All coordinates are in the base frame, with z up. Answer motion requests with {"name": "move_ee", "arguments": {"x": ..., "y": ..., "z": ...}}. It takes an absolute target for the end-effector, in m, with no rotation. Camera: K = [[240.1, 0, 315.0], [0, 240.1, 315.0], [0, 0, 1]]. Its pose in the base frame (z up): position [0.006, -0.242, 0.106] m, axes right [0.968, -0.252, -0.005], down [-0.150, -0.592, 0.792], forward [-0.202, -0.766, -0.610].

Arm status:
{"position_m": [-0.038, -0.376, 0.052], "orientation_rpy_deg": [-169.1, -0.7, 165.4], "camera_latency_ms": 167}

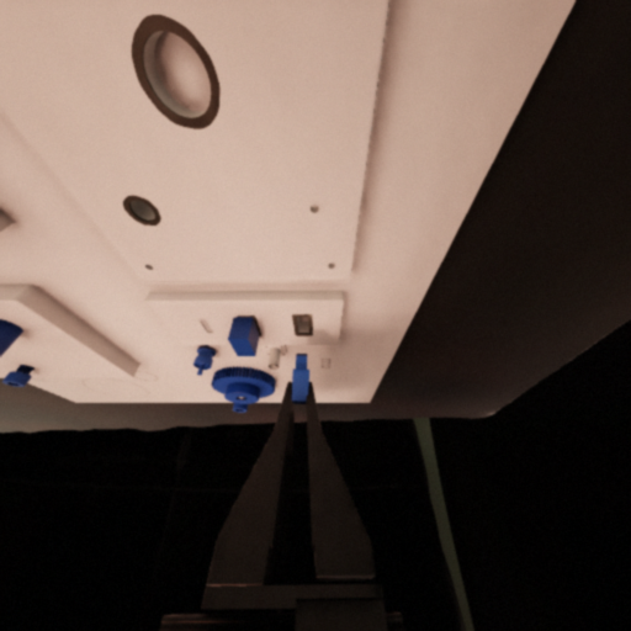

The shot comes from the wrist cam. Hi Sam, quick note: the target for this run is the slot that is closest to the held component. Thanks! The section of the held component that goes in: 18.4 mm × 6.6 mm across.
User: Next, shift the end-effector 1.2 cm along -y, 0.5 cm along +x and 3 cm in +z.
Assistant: {"name": "move_ee", "arguments": {"x": -0.033, "y": -0.388, "z": 0.082}}
